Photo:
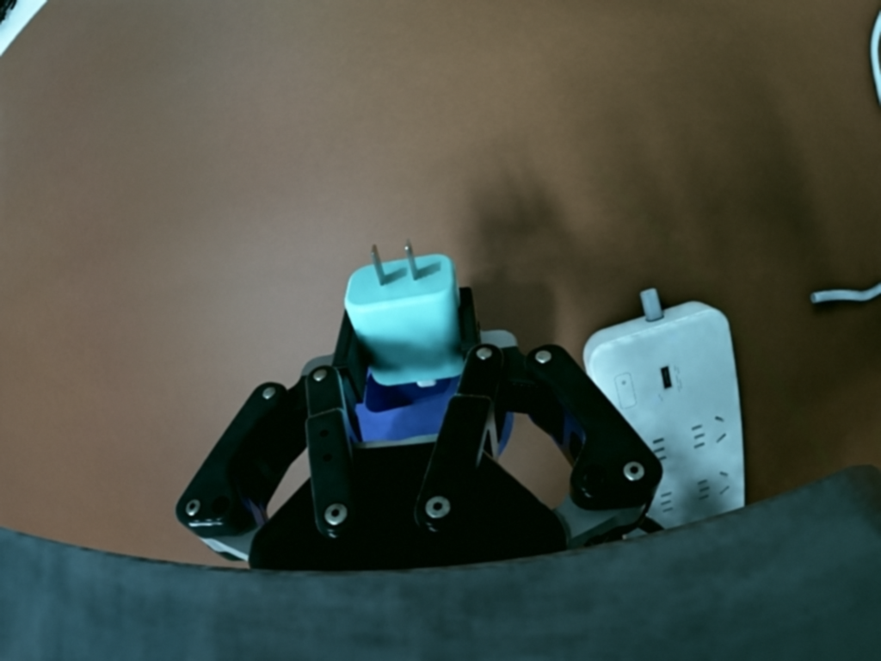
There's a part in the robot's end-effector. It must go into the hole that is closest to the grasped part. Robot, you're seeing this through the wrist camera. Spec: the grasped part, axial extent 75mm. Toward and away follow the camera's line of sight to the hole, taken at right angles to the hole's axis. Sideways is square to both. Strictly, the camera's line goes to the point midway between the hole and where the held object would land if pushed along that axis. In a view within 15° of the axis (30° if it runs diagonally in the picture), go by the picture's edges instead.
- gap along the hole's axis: 1.4 mm
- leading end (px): (428, 383)
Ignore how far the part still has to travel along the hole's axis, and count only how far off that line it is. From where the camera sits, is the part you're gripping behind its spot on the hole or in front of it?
In front
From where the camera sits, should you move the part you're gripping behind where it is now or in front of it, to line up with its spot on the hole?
Behind
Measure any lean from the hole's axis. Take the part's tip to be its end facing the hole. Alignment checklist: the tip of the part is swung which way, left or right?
left
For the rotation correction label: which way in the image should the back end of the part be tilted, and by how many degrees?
Left, 10°
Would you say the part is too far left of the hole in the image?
No
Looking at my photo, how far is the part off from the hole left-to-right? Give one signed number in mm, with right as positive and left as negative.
+7.9 mm
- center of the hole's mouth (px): (406, 380)
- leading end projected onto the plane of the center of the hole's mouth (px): (429, 384)
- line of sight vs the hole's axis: 46°
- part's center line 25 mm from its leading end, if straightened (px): (406, 347)
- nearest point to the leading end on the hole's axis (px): (405, 378)
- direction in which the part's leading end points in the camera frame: [0.16, 0.74, 0.66]
